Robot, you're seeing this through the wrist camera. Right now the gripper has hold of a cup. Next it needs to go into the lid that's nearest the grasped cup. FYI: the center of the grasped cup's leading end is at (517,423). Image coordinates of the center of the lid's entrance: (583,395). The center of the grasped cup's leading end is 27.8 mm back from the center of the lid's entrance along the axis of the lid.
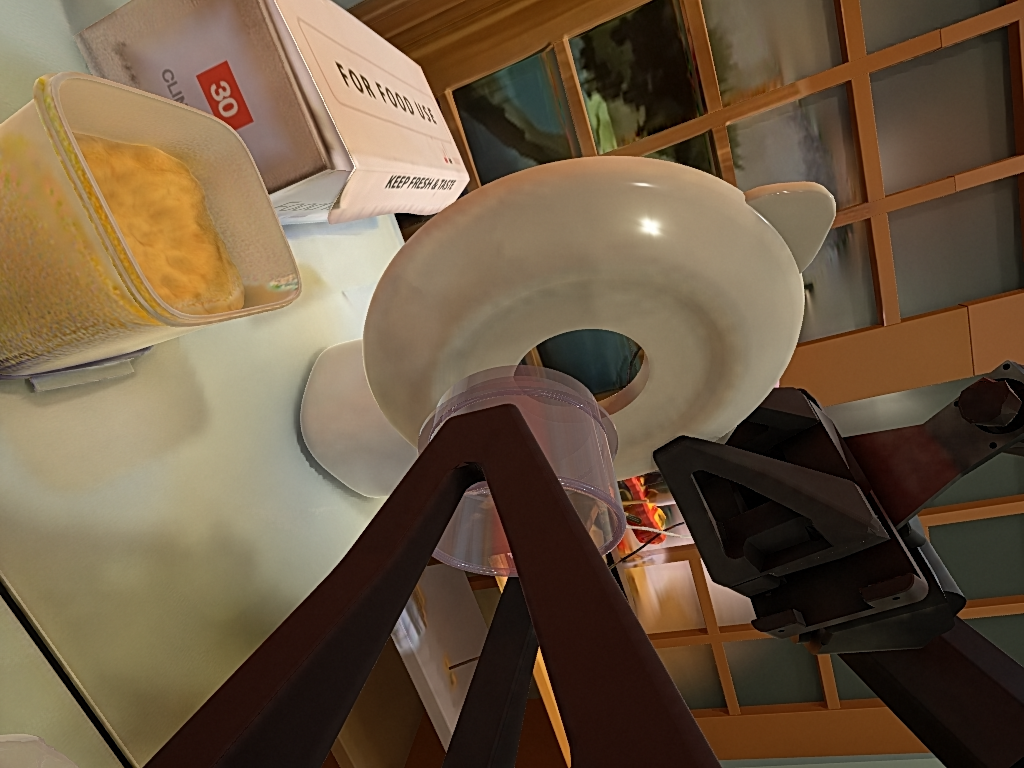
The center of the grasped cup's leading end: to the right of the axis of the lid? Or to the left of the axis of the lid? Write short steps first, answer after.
Leading end at (517,423), lid at (583,395)
Gap along the axis ≈ 27.8 mm
Pushed straight in, it lands at (511,345)
Its miss has a component of 64.2 px to the left
Scale that way ≈ 3.34 px/mm
Offset = 64.2 / 3.34 = 19.2 mm
So: Left
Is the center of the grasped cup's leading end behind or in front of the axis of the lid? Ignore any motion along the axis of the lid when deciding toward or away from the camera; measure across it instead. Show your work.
Leading end at (517,423), lid at (583,395)
Gap along the axis ≈ 27.8 mm
Pushed straight in, it lands at (511,345)
Its miss has a component of 58.9 px toward the viewer
Scale that way ≈ 2.3 px/mm
Offset = 58.9 / 2.3 = 25.6 mm
So: In front
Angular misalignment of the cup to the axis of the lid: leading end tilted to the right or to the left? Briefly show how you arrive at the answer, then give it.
Leading end at (517,423)
10 mm back along its center line: (518,457)
If it were straight, that would be at (519,457)
The difference has a component of 1.3 px to the left
At about 4.32 px/mm, that's 1.3 / 4.32 = 0.3 mm
Its rear end leans asin(0.3 / 10) = 2° that way, so its leading end points to the right
So: Right
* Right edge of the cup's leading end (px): (599,413)
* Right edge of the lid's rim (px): (730,374)
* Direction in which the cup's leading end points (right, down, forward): [-0.02, -0.73, 0.68]
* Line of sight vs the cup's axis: 51 degrees
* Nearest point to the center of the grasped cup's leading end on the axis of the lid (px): (598,469)
